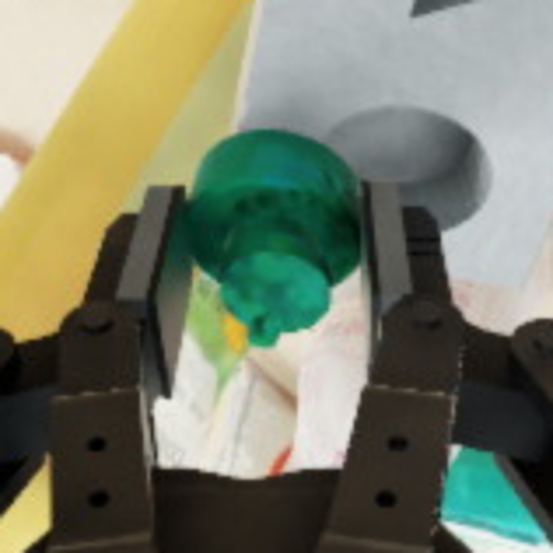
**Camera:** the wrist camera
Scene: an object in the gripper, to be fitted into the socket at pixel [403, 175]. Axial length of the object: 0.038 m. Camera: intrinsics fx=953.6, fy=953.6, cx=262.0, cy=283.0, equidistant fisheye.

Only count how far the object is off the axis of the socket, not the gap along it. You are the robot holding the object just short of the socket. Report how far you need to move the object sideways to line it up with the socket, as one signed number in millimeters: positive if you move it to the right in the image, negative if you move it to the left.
+27.0 mm
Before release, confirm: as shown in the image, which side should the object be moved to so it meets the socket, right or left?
Right
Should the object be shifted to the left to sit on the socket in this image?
No
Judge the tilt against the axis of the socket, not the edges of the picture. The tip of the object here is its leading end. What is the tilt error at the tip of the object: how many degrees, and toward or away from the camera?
4° away from the camera
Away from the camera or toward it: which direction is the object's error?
Toward the camera.
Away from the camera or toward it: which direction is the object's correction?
Away from the camera.
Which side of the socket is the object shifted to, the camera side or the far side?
The camera side, 3.5 mm.
